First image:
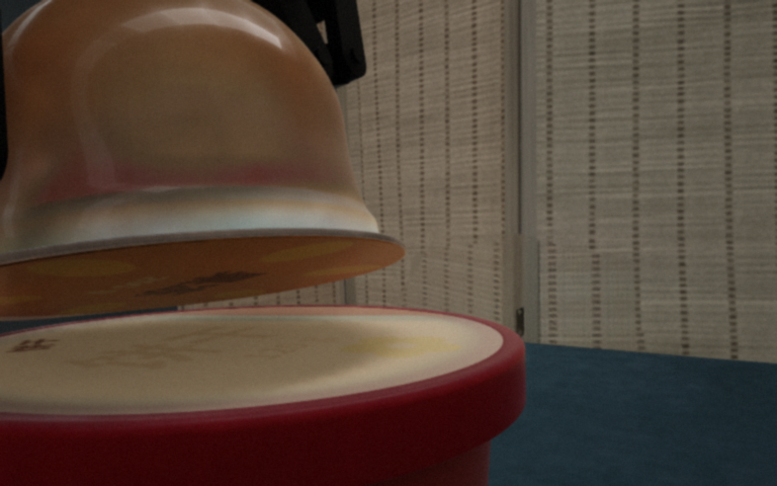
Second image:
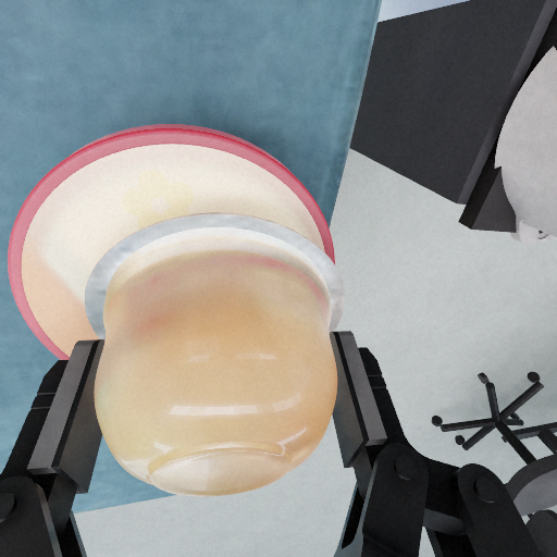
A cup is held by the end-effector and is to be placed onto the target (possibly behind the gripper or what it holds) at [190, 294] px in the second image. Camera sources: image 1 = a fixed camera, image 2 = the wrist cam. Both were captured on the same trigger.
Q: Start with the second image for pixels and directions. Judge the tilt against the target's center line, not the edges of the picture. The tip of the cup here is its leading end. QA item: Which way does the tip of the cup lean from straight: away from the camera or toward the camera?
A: The tip leans 10.7° toward the camera.
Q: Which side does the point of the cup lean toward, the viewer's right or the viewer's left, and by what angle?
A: The viewer's right, 4.7°
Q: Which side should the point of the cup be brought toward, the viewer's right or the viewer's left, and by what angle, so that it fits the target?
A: The viewer's left, 4.7°
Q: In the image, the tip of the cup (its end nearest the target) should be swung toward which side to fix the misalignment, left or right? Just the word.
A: left
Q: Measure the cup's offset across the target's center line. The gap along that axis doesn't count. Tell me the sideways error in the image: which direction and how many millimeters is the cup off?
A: Right, 12.2 mm
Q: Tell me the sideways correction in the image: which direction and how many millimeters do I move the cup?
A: Left, 12.2 mm
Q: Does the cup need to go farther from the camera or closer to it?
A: Closer to the camera, by 6.3 mm.
